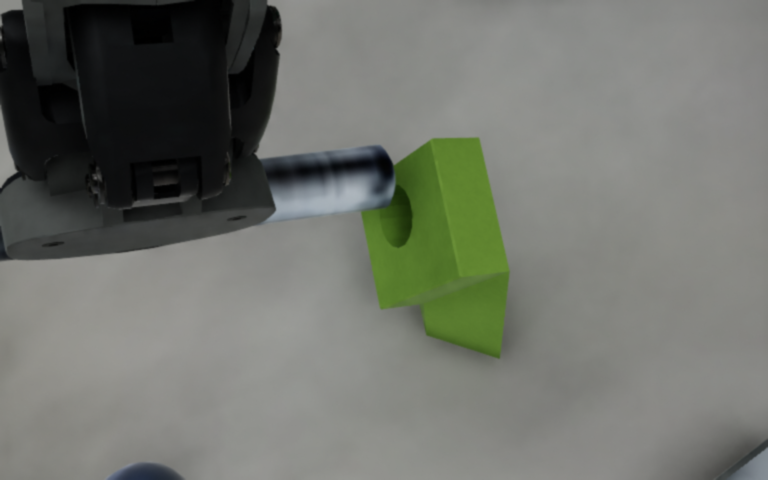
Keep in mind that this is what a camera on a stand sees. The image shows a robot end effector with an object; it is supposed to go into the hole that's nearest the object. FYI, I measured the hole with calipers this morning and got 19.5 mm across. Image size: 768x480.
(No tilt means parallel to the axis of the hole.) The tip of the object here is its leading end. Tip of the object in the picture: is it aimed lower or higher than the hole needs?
higher

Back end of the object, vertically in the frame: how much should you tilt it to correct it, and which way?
4°, up

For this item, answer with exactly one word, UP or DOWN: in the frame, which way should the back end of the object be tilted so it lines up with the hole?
UP

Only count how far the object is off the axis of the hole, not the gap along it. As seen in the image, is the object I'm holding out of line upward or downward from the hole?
upward

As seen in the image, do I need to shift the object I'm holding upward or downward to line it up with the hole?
downward

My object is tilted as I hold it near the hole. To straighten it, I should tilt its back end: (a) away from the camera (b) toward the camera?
b

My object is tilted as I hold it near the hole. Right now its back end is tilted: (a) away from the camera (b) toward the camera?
a

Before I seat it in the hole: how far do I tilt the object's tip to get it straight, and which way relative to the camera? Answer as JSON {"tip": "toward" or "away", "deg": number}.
{"tip": "away", "deg": 8}

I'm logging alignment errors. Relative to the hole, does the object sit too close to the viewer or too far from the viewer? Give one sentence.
It sits too close to the viewer.

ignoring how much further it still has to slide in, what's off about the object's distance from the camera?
it's too close

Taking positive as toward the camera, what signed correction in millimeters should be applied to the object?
-5.7 mm
